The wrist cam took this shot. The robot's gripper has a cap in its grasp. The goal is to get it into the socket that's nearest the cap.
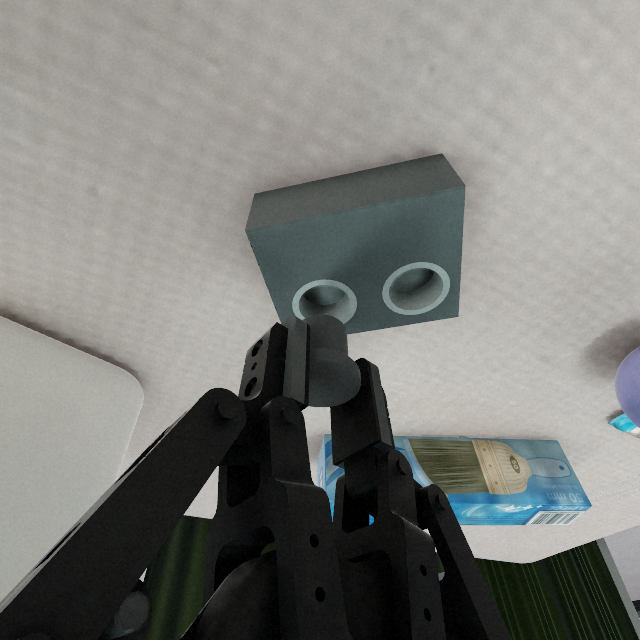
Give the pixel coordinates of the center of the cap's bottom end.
(321,330)
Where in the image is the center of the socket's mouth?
(324,305)
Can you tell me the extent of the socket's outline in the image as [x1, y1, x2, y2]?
[298, 285, 350, 324]
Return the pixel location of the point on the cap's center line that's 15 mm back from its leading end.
(320,359)
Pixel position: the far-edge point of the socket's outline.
(325,324)
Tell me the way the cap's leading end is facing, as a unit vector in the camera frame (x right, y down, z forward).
[0.03, -0.71, 0.70]
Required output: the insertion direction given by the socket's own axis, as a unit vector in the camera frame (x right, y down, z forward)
[-0.02, -0.68, 0.74]
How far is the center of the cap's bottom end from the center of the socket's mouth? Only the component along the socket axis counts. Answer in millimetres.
18 mm
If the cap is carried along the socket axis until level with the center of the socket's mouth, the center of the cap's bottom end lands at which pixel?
(320,303)
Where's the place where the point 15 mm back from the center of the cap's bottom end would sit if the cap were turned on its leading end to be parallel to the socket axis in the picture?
(322,358)
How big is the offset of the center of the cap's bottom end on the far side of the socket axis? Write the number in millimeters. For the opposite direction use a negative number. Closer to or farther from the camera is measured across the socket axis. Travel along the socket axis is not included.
-2
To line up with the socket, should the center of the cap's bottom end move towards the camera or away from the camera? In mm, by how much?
2 mm away
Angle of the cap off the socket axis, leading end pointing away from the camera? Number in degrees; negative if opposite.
-2
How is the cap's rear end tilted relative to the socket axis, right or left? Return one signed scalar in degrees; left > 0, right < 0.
3
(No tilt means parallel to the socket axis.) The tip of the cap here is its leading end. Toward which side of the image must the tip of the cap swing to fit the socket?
Left
